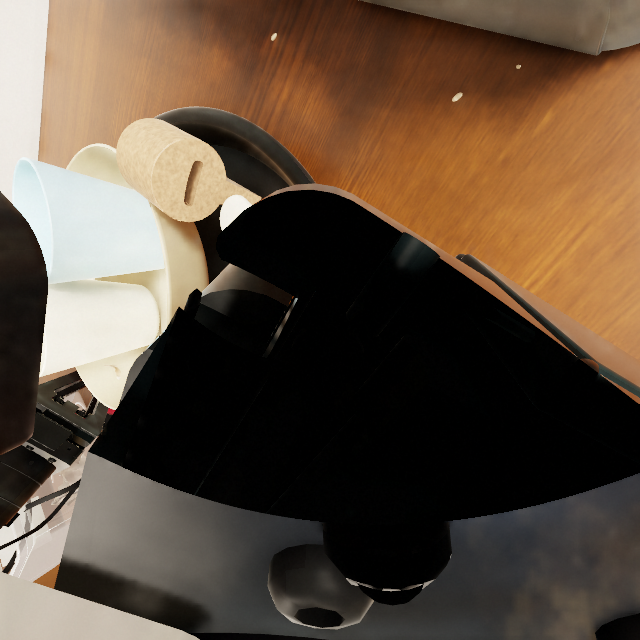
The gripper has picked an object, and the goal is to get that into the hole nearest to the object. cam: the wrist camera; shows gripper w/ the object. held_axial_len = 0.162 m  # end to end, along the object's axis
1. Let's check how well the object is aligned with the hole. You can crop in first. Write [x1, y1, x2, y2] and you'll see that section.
[150, 150, 260, 260]
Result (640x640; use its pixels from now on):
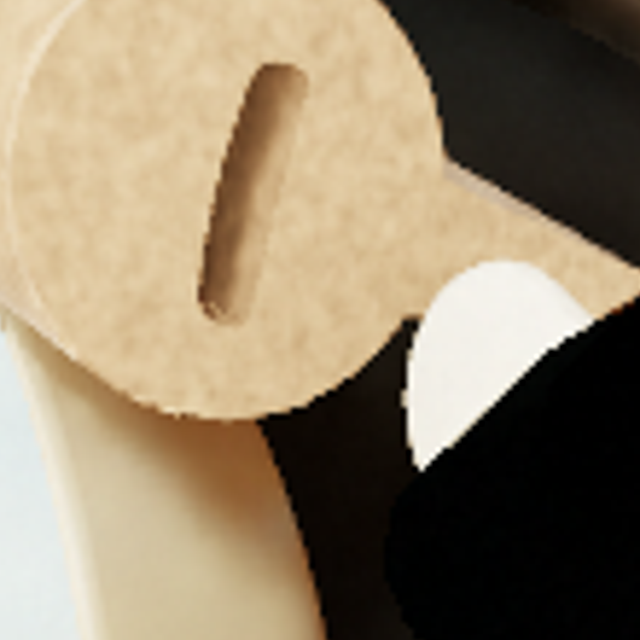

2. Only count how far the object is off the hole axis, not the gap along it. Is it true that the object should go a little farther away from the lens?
No

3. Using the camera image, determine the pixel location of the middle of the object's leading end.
[429, 331]

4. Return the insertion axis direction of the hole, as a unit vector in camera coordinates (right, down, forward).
[-0.73, -0.54, 0.43]

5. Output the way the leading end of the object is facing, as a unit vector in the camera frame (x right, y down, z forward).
[-0.64, -0.65, 0.40]

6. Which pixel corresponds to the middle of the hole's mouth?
[247, 196]

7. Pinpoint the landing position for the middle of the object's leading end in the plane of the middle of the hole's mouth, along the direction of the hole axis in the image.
[309, 253]

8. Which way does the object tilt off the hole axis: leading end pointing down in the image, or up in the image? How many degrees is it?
Up, 8°

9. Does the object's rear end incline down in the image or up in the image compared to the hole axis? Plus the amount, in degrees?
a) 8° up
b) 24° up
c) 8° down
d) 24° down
c

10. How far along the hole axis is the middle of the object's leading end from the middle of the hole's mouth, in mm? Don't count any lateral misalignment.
19.1 mm
